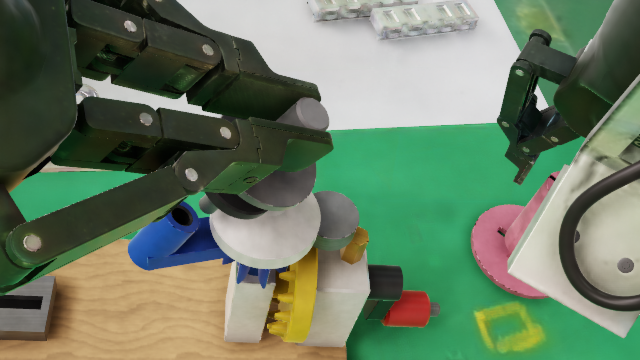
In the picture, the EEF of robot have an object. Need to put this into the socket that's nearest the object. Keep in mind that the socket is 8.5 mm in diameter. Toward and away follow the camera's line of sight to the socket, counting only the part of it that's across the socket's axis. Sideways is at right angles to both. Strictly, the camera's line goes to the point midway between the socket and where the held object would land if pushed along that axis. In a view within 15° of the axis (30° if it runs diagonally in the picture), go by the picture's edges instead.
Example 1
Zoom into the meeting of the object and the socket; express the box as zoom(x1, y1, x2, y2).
zoom(150, 150, 250, 250)
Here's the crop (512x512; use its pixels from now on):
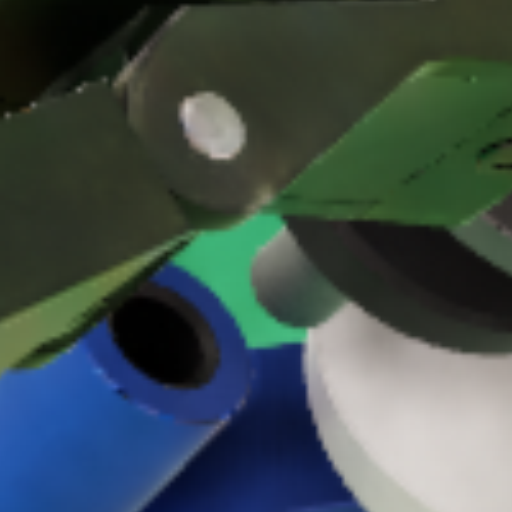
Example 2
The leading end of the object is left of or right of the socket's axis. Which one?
Right
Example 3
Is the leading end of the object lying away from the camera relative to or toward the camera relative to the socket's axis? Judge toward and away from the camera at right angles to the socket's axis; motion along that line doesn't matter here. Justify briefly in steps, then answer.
Leading end at (289, 288), socket at (163, 336)
Gap along the axis ≈ 5.4 mm
Pushed straight in, it lands at (255, 326)
Its miss has a component of 68.2 px away from the camera
Scale that way ≈ 8.15 px/mm
Offset = 68.2 / 8.15 = 8.4 mm
Final answer: Away
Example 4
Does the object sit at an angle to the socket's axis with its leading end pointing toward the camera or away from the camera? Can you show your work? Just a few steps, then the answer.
If it were straight, the object would be seen about 50° from end-on
It's seen about 38° from end-on
Its tail end leans 50 - 38 = 12° toward the camera, so its leading end points away from the camera
Final answer: Away
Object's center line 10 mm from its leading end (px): (348, 237)
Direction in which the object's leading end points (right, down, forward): [-0.58, 0.43, 0.69]
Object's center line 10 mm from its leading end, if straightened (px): (354, 217)
